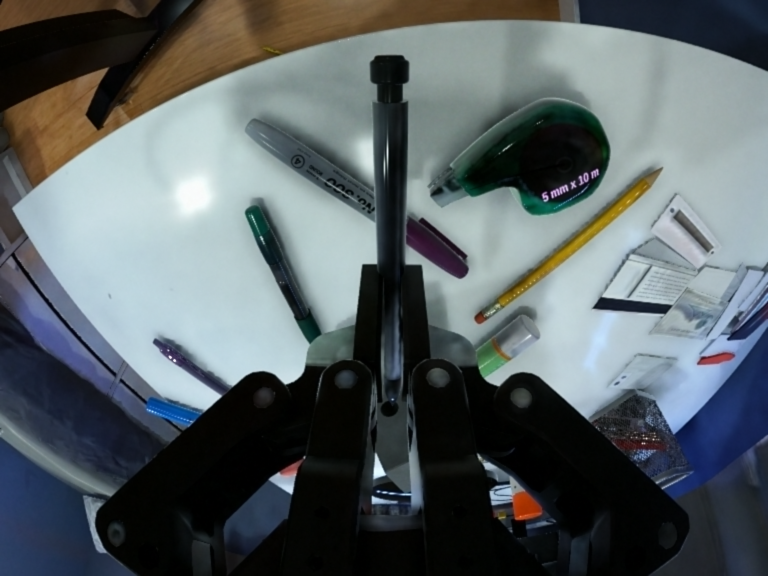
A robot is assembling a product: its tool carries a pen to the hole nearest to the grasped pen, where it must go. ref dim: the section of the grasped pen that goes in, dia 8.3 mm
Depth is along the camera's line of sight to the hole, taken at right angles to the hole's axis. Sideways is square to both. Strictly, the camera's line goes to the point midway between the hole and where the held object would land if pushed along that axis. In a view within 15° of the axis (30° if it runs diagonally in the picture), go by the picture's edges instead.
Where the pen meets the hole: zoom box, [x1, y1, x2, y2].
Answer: [340, 340, 440, 440]
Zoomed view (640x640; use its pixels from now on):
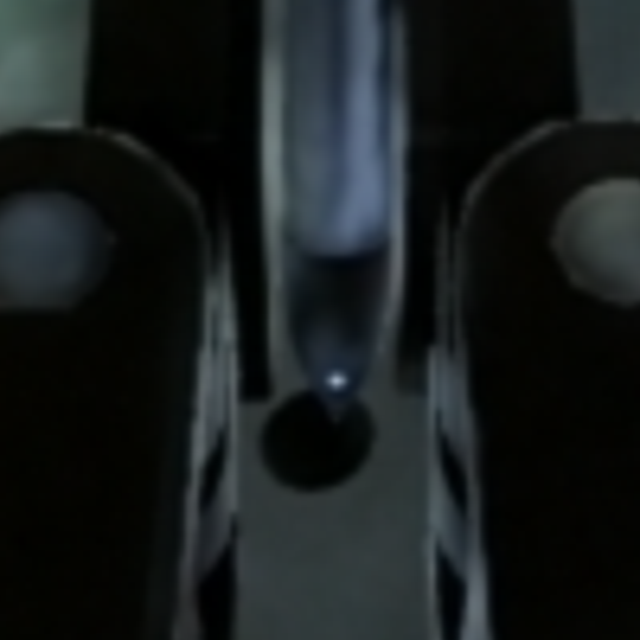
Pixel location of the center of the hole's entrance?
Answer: (316, 438)
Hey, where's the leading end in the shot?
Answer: (337, 411)
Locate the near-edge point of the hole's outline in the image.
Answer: (341, 483)
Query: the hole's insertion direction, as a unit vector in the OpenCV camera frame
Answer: [0.27, 0.72, 0.64]
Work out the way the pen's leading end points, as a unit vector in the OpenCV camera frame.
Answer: [0.02, 0.75, 0.67]
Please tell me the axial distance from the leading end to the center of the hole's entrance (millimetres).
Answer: 11 mm
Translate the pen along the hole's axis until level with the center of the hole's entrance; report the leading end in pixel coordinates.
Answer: (370, 470)
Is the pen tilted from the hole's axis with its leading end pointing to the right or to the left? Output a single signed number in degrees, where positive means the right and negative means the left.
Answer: -13
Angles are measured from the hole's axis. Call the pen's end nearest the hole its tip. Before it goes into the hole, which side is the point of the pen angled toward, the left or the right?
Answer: It's angled toward the left.
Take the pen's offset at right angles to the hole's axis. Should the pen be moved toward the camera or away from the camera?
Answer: away from the camera
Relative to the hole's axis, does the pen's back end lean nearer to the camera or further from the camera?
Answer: nearer
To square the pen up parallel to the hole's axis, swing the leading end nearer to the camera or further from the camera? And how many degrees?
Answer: nearer, 6°
